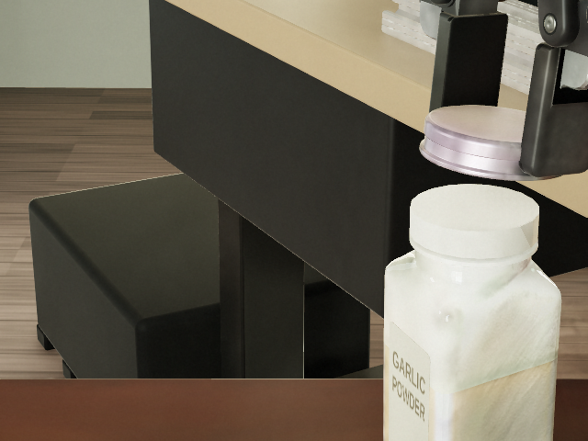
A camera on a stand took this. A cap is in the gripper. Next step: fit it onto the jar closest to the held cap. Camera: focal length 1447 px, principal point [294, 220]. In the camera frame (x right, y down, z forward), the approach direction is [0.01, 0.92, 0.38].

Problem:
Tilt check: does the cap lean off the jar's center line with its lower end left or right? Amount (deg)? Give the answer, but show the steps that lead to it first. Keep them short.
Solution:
Lower end at [494, 158]
10 mm back along its center line: [498, 125]
If it were straight, that would be at [495, 126]
The difference has a component of 2.7 px right
At about 3.47 px/mm, that's 2.7 / 3.47 = 0.8 mm
Its upper end leans asin(0.8 / 10) = 5° that way, so its lower end points left
Answer: 5 degrees left

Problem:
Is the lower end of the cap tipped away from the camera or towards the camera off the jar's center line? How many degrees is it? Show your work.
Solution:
If it were straight, the cap would be seen about 70° from end-on
It's seen about 74° from end-on
Its upper end leans 74 - 70 = 4° away from the camera, so its lower end points towards the camera
Answer: 4 degrees towards

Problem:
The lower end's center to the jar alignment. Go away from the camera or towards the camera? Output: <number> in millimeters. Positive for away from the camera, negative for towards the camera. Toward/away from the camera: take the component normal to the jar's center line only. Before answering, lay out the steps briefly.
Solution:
Lower end at [494, 158], jar at [474, 206]
Gap along the axis ≈ 16.6 mm
Pushed straight on, it lands at [491, 211]
Its miss has a component of 3.9 px towards the camera
Scale that way ≈ 1.24 px/mm
Offset = 3.9 / 1.24 = 3.1 mm
Answer: 3.1
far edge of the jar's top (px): [475, 183]
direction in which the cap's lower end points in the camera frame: [-0.08, 0.94, 0.32]
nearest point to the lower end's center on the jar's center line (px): [476, 154]
